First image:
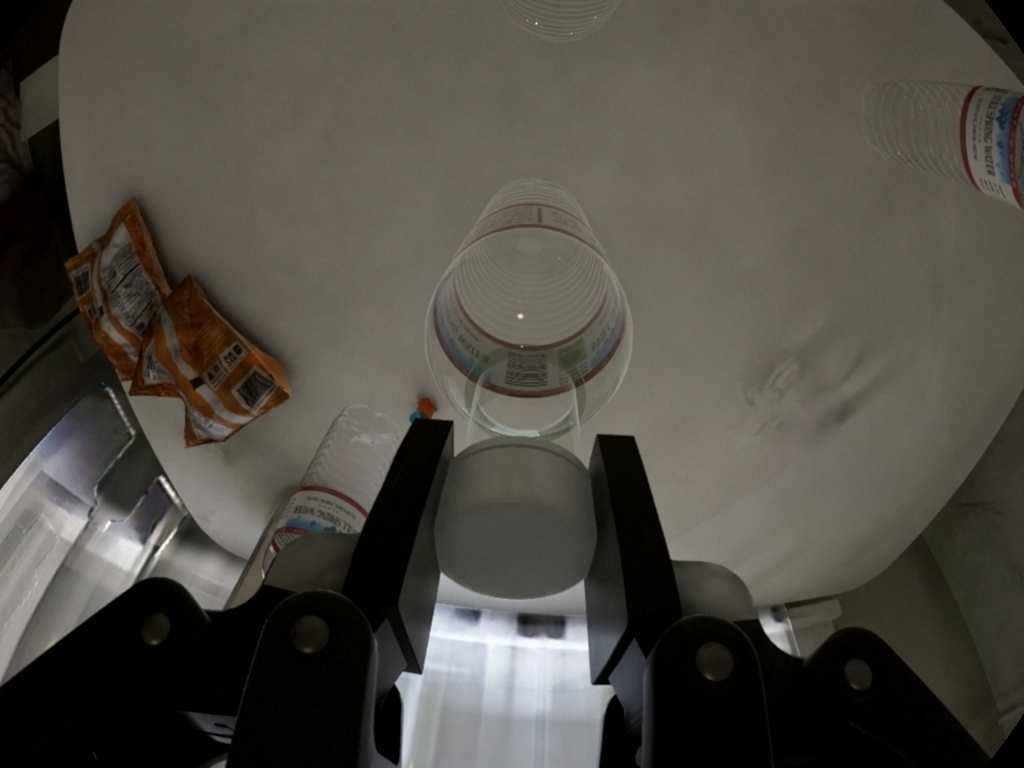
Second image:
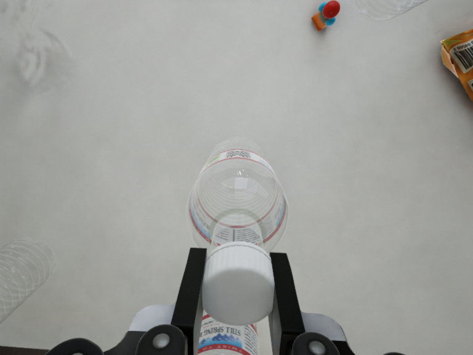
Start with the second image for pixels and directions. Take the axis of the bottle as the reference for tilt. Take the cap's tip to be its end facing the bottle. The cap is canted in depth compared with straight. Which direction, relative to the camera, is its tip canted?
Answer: Toward the camera
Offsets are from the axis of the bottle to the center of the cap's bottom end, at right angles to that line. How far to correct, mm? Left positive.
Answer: 0.7 mm
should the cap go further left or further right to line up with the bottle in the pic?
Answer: further left
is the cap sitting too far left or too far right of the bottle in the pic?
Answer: too far right
